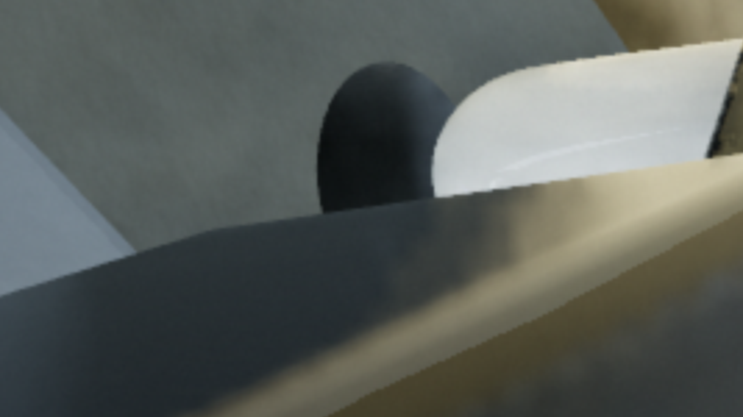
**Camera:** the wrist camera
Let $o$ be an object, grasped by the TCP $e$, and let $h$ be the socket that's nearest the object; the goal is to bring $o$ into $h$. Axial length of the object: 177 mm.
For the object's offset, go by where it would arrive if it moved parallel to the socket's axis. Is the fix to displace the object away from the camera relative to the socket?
Yes

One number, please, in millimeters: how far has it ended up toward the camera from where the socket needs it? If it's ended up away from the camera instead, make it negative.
+6.5 mm

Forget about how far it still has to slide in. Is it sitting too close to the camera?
Yes

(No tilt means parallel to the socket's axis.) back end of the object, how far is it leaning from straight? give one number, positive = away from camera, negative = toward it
+7°

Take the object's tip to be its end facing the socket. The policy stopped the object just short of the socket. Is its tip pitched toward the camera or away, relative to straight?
Its tip is pitched toward the camera.

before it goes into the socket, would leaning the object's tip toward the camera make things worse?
yes
